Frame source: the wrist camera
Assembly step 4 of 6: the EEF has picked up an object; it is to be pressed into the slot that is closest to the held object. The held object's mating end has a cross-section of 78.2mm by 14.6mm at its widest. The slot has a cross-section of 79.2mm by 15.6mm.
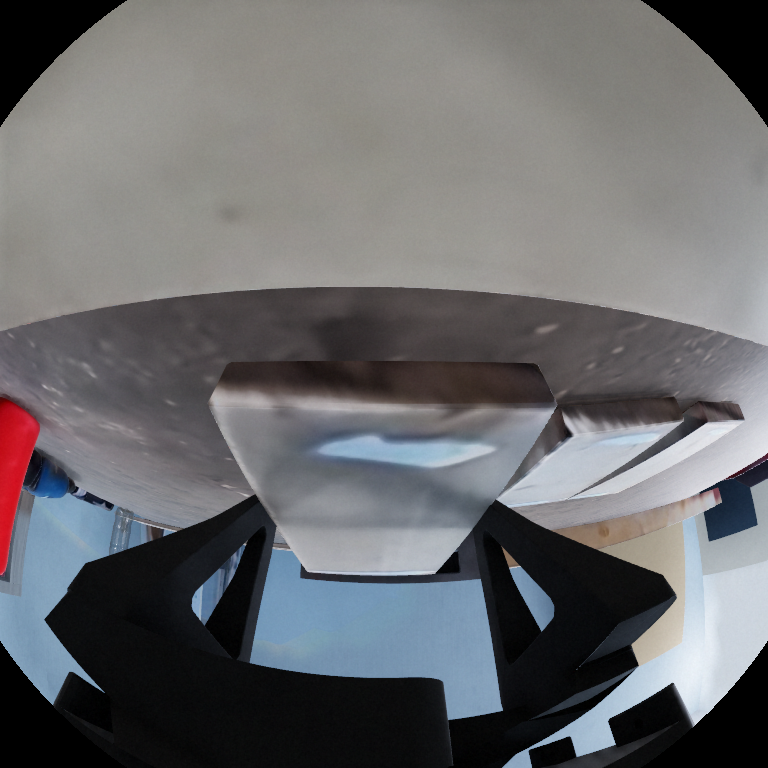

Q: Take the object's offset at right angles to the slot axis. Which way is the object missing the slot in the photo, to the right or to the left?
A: It's missing it to the left.
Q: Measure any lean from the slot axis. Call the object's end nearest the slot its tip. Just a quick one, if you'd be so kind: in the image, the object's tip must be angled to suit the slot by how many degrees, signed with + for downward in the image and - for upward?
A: -13°
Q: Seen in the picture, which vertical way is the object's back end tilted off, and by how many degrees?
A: Up, 13°
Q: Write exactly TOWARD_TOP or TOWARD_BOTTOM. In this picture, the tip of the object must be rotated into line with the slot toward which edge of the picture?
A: TOWARD_TOP
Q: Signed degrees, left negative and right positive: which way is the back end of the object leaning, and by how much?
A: +13°
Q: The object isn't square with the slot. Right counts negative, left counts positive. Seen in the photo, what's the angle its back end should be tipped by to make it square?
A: 13°
